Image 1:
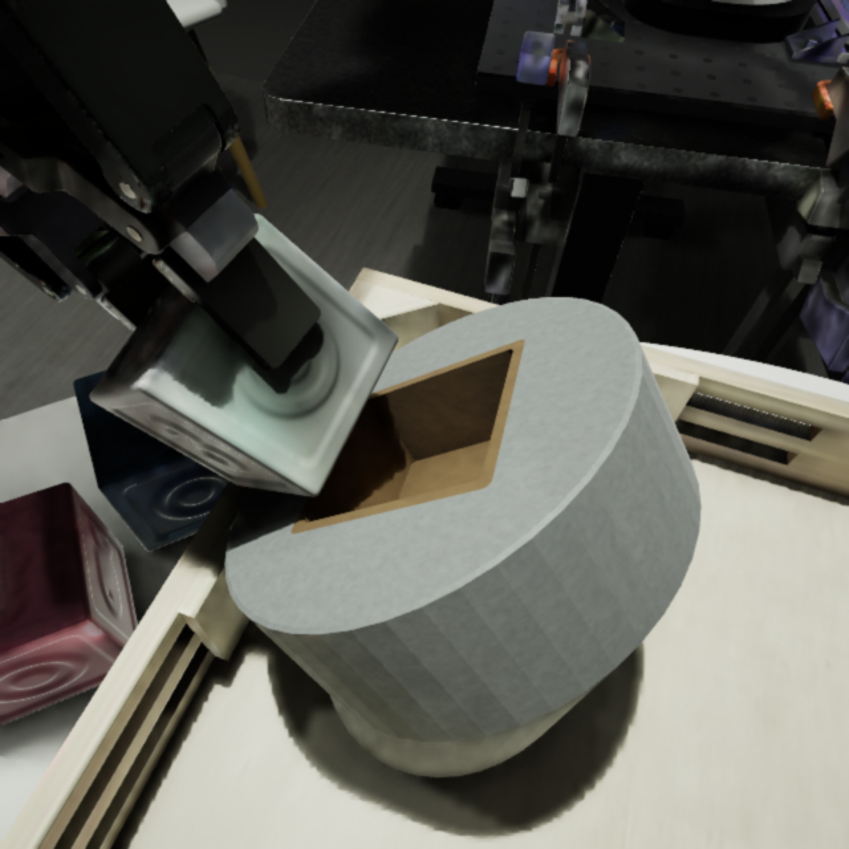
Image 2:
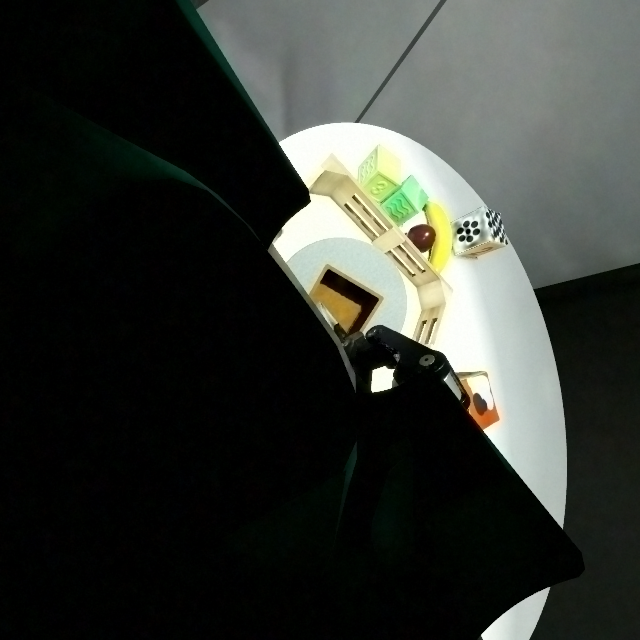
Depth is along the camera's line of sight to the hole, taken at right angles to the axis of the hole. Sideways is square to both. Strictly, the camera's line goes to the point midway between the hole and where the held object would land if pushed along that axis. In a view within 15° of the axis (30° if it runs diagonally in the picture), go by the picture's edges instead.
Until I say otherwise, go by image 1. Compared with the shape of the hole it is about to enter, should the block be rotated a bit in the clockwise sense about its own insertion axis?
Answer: No
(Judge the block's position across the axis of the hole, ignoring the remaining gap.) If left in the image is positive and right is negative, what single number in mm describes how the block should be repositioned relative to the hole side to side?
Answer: -20.2 mm
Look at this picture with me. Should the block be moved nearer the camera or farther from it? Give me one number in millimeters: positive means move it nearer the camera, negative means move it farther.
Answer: +27.5 mm
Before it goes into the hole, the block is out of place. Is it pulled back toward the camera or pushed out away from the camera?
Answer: Pushed out
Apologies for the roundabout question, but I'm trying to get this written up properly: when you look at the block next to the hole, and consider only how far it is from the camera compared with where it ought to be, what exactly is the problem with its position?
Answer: It's too far from the camera
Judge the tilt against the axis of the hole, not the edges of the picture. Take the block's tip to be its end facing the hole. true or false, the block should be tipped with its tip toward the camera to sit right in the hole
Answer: true
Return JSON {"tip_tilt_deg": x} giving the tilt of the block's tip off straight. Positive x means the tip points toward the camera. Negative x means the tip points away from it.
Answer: {"tip_tilt_deg": -5}
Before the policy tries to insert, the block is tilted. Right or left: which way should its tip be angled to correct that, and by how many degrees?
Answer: Left, 15 degrees
